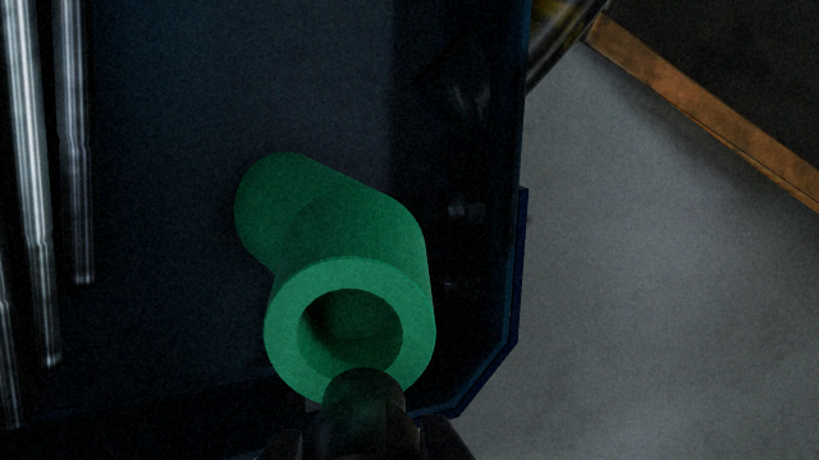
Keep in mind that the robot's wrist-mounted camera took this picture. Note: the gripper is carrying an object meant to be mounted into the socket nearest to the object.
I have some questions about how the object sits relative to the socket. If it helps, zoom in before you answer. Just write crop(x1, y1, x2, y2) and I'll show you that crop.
crop(250, 170, 540, 460)
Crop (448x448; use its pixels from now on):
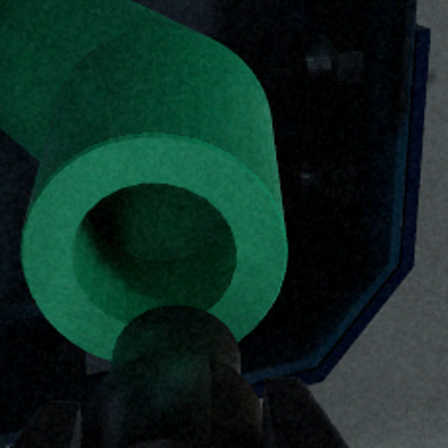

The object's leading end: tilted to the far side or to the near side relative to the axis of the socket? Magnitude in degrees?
Far side, 1°

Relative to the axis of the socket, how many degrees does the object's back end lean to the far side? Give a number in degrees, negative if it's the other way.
-1

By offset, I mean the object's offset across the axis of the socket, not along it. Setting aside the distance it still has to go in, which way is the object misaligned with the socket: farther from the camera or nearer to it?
Farther
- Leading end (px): (176, 357)
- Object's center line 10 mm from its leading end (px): (174, 417)
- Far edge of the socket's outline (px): (151, 328)
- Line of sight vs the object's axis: 33°
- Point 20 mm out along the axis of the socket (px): (147, 361)
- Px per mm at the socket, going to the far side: 8.1
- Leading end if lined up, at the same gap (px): (149, 335)
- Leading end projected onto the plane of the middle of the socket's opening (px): (178, 277)
